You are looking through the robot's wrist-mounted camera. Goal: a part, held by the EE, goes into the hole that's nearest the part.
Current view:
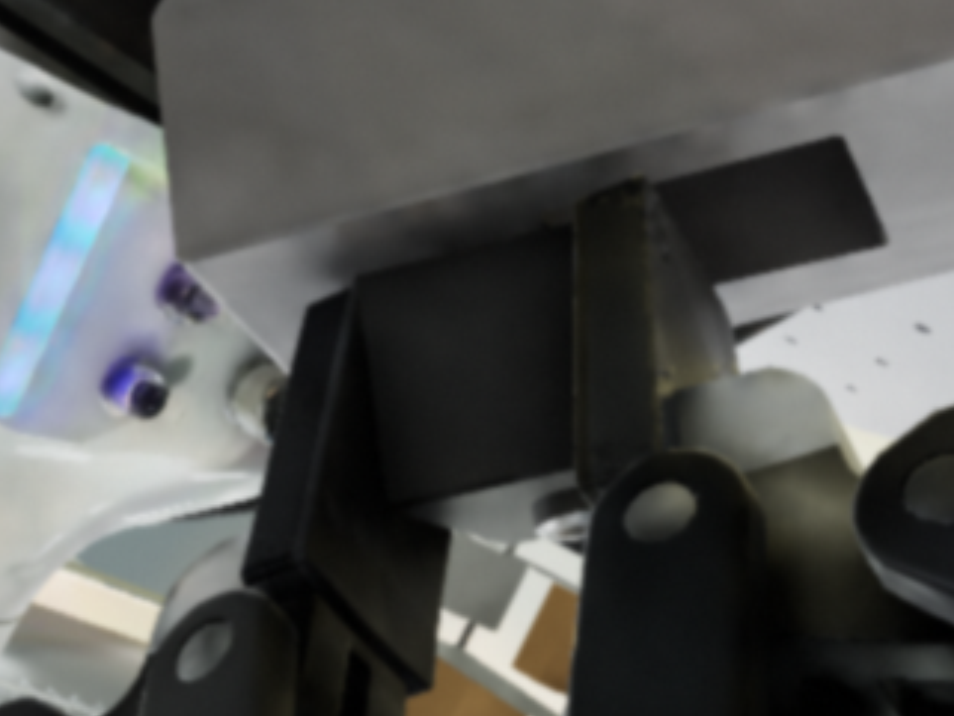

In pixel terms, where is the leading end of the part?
(526, 283)

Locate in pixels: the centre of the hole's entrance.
(727, 230)

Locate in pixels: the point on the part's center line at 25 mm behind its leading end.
(573, 505)

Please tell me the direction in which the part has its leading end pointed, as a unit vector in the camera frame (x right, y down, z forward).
[-0.18, -0.90, 0.40]

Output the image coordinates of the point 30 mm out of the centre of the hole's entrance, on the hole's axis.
(804, 488)

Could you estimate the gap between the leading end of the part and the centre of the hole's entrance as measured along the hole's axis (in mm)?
2.5 mm

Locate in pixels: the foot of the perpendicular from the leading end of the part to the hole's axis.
(733, 250)

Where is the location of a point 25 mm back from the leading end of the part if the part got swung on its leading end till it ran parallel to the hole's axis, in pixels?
(575, 504)

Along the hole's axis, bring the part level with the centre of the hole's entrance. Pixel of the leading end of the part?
(521, 263)

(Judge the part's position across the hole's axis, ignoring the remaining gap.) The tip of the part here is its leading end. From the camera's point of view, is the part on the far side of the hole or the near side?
The near side

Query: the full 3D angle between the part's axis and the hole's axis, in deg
1 degree
